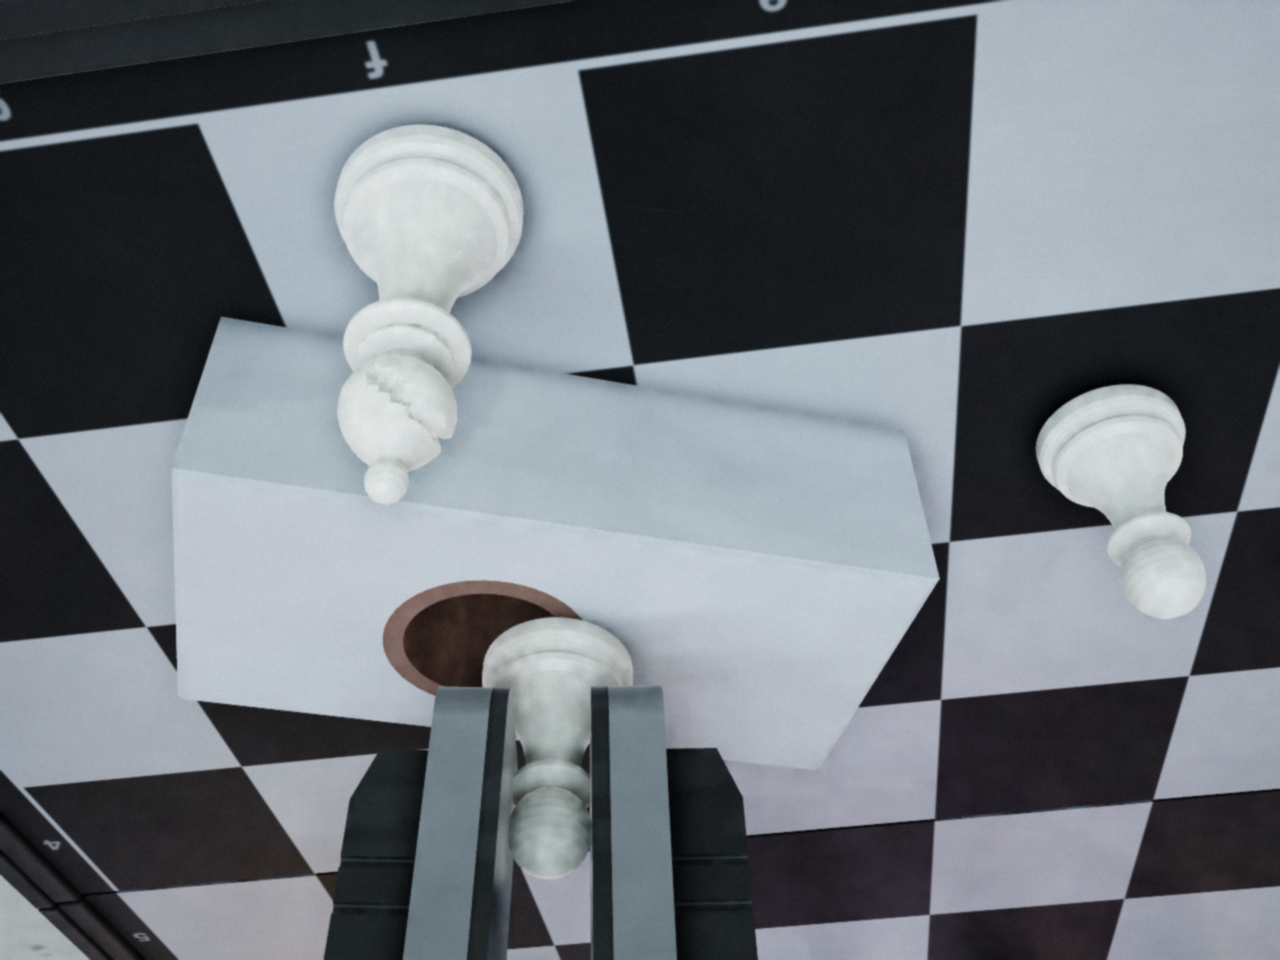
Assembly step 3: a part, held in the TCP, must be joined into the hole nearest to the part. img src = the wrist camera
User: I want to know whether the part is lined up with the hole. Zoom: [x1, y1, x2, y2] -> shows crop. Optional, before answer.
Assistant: [280, 420, 820, 960]
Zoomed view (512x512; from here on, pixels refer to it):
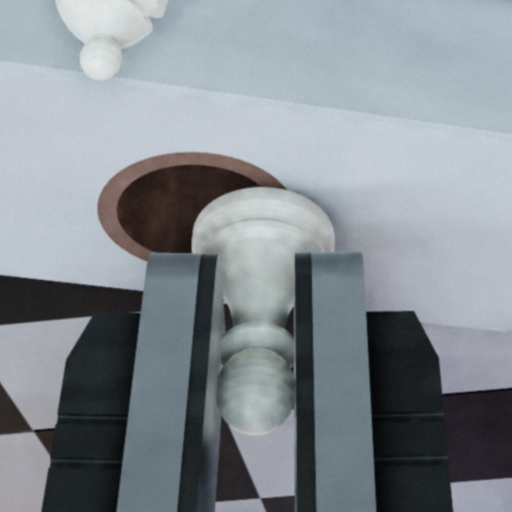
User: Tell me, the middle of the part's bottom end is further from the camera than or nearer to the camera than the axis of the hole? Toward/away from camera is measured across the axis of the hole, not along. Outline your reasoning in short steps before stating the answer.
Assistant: Leading end at (263, 232), hole at (197, 215)
Gap along the axis ≈ 0.8 mm
Pushed straight in, it lands at (264, 226)
Its miss has a component of 9.2 px further from the camera
Scale that way ≈ 5.23 px/mm
Offset = 9.2 / 5.23 = 1.8 mm
Answer: further
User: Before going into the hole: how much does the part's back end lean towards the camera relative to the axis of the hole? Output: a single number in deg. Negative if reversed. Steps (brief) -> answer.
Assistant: Leading end at (263, 232)
20 mm back along its center line: (256, 378)
If it were straight, that would be at (259, 390)
The difference has a component of 11.3 px nearer to the camera
At about 4.9 px/mm, that's 11.3 / 4.9 = 2.3 mm
Its back end leans asin(2.3 / 20) = 7° that way, so its leading end points further from the camera
Answer: 7
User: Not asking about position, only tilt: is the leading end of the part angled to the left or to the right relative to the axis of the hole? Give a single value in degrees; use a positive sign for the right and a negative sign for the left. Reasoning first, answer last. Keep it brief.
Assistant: Leading end at (263, 232)
20 mm back along its center line: (256, 378)
If it were straight, that would be at (259, 390)
The difference has a component of 4.1 px to the left
At about 9.75 px/mm, that's 4.1 / 9.75 = 0.4 mm
Its back end leans asin(0.4 / 20) = 1° that way, so its leading end points to the right
Answer: 1
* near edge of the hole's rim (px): (198, 164)
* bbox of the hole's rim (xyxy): [116, 165, 276, 260]
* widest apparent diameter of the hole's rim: 160 px
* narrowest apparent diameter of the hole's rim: 95 px
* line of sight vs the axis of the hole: 53°
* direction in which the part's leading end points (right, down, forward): [-0.01, -0.63, 0.77]
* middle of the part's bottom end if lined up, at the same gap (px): (196, 220)
